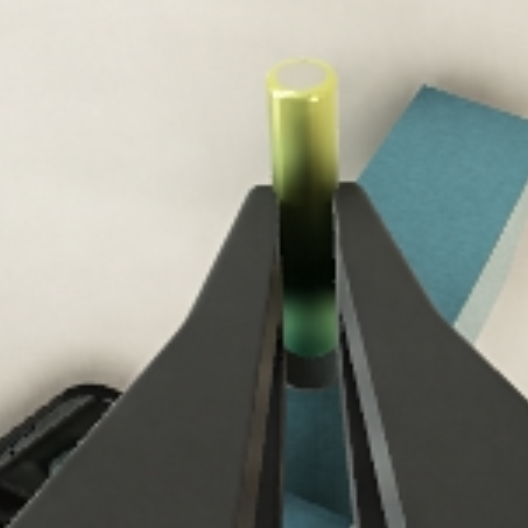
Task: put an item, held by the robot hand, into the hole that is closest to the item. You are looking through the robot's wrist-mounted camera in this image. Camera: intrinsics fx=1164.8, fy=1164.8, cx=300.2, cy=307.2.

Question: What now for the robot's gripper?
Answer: Tilt the item's rear end 8 degrees right, pivoting on its leading end. Move the item 2.2 mm away from the camera. Then push it straight in.
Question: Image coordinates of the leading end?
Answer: (311, 342)
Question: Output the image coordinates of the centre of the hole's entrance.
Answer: (306, 363)
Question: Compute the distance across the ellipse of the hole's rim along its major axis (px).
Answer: 68
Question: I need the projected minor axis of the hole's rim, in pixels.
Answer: 50
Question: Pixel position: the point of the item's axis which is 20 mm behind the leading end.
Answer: (306, 227)
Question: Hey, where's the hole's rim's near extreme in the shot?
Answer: (302, 388)
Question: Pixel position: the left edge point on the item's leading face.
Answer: (282, 340)
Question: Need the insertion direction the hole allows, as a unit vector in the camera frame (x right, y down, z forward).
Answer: [-0.11, 0.70, 0.70]
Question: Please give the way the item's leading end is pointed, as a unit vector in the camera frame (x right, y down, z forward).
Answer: [0.03, 0.72, 0.70]
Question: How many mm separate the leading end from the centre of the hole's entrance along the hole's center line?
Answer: 6.6 mm
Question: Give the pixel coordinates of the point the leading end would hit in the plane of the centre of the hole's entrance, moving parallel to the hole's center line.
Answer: (305, 375)
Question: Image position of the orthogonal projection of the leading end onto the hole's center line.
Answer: (311, 330)
